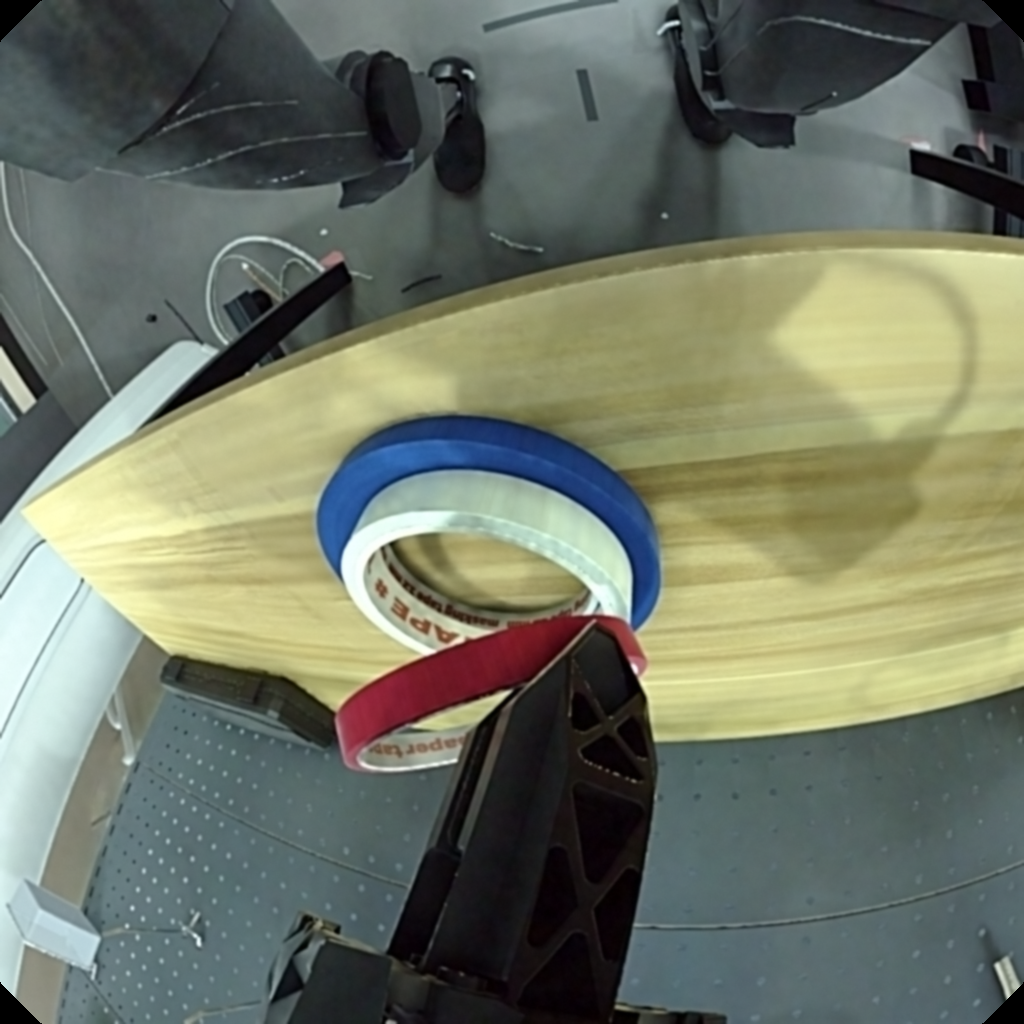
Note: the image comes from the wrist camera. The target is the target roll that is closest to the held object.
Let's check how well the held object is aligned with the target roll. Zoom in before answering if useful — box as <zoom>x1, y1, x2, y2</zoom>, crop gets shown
<zoom>290, 300, 840, 850</zoom>
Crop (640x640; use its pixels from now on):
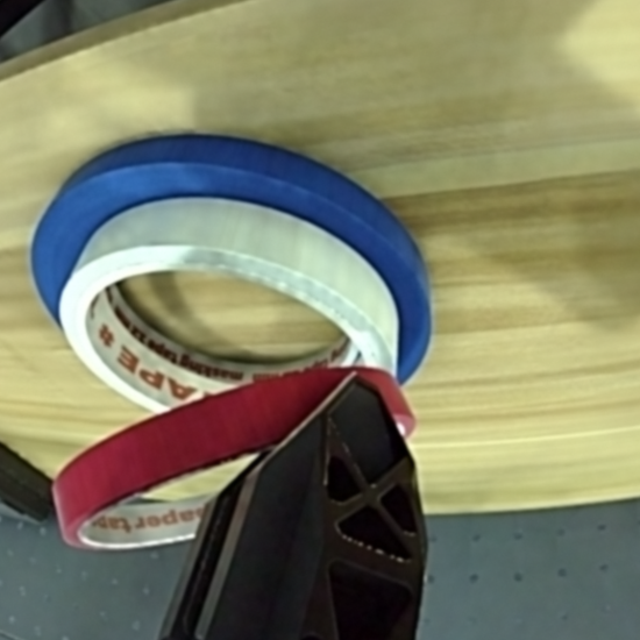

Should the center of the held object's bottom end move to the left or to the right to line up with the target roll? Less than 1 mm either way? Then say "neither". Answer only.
Left

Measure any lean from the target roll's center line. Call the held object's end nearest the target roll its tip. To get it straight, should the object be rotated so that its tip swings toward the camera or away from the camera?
Away from the camera

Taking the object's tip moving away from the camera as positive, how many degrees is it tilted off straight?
-3°

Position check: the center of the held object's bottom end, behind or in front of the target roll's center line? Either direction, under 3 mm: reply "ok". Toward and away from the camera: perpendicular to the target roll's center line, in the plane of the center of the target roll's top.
ok

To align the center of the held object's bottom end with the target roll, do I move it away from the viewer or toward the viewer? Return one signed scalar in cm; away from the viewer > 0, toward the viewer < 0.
0.11

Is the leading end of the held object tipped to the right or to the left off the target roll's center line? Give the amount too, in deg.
Left, 30 deg

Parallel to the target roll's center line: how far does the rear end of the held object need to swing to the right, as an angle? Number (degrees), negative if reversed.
-30
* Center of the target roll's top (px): [224, 369]
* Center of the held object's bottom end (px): [231, 453]
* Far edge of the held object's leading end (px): [215, 494]
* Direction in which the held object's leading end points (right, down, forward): [-0.33, -0.76, 0.56]
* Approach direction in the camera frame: [0.18, -0.72, 0.67]
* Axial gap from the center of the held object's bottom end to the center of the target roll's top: 2.32 cm
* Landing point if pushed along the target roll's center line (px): [249, 373]
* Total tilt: 30 deg
